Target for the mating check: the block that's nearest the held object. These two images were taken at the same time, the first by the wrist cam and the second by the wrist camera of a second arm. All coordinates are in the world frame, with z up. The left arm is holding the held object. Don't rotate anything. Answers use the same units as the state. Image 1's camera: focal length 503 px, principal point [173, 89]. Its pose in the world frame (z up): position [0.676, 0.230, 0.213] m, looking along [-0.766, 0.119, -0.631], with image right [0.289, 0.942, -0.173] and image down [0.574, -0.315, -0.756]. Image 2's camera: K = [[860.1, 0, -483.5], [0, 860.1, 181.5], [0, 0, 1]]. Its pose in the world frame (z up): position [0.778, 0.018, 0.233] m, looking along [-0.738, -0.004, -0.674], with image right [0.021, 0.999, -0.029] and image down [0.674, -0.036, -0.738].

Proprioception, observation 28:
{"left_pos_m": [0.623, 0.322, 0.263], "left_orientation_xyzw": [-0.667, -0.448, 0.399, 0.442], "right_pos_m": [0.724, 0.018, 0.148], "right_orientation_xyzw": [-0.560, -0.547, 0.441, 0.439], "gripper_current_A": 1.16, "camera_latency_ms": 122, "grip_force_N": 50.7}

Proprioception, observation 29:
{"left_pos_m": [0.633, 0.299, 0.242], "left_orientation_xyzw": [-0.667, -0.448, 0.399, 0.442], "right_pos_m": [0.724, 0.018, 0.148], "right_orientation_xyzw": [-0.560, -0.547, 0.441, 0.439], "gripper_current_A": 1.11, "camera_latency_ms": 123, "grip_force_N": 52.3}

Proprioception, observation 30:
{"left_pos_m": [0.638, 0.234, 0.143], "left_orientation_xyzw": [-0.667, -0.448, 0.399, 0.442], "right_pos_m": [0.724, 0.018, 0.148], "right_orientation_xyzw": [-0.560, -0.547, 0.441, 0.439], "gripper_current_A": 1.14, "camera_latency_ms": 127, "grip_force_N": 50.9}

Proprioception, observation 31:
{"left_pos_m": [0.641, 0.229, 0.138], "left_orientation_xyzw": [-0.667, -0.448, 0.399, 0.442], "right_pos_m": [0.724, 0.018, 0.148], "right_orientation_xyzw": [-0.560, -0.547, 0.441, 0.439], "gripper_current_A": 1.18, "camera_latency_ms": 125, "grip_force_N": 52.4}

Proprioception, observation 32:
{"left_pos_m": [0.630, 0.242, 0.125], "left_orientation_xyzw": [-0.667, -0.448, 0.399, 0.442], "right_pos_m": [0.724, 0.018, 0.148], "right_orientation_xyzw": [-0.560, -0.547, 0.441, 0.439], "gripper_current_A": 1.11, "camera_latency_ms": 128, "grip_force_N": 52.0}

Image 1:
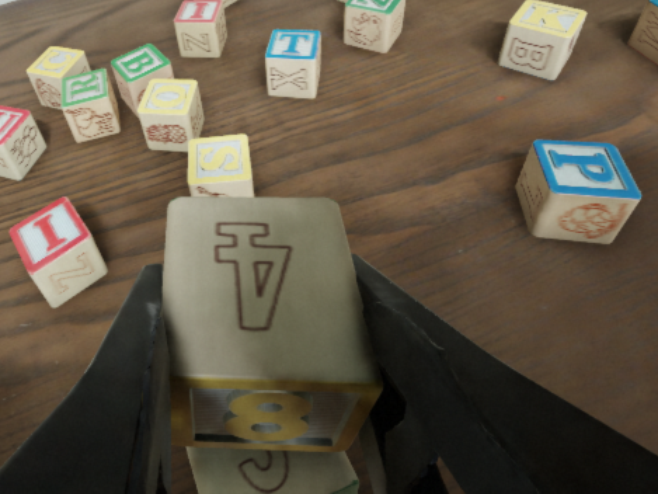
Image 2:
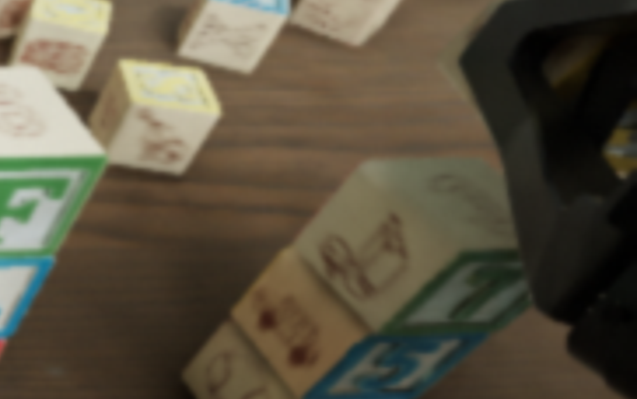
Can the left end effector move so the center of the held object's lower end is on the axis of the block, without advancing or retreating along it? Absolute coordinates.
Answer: [0.635, 0.239, 0.125]
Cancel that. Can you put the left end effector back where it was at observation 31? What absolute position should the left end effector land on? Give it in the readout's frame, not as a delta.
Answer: [0.641, 0.229, 0.138]
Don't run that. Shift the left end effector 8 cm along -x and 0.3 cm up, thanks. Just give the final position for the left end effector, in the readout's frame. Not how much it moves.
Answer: [0.550, 0.242, 0.128]
